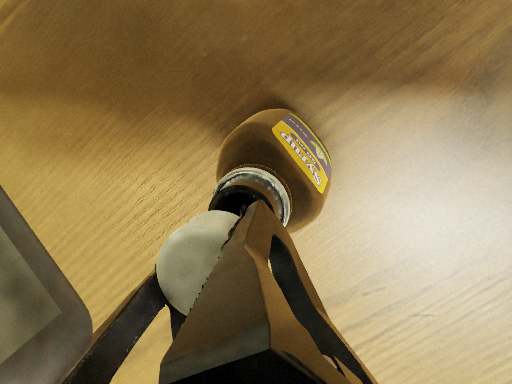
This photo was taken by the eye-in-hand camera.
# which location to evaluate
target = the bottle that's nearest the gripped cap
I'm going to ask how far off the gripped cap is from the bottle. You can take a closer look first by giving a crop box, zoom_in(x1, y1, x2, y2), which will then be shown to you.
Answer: zoom_in(110, 140, 320, 350)
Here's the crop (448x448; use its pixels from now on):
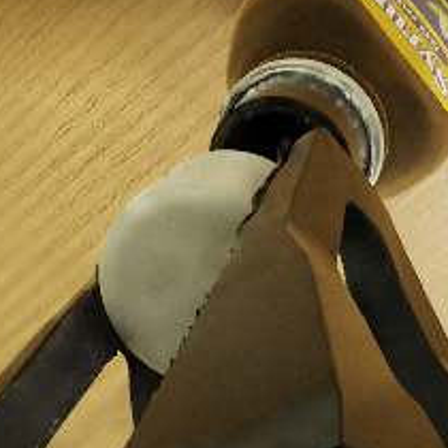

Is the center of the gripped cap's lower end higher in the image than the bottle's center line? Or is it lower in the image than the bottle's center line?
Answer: Lower

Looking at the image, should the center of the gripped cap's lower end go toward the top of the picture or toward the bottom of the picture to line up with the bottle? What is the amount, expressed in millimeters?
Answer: Up, 4.8 mm

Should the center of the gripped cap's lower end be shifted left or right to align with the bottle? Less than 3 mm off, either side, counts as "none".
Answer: none

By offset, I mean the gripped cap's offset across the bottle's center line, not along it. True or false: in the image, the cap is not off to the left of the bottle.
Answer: False

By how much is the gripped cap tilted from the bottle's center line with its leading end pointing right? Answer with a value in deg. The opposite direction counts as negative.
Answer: 3

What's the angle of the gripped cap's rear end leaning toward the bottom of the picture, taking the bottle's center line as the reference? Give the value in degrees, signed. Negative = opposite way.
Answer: -4

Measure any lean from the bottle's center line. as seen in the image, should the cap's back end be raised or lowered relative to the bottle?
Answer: it should be lowered.

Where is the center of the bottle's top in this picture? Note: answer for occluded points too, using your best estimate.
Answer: (279, 169)

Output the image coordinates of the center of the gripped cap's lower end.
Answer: (236, 248)

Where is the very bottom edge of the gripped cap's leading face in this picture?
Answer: (236, 342)

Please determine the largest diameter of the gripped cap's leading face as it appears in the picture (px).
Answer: 205 px

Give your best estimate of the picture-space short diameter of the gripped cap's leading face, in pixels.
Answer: 179 px

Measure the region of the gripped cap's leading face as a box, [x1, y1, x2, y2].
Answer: [143, 149, 334, 343]

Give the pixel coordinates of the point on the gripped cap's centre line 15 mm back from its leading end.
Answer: (196, 288)

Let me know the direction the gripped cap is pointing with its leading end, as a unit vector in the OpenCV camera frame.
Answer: [0.29, -0.23, 0.93]

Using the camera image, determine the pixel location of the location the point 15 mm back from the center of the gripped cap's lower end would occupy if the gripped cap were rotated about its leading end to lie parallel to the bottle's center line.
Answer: (202, 297)

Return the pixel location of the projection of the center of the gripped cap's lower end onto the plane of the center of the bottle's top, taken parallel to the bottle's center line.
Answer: (273, 196)
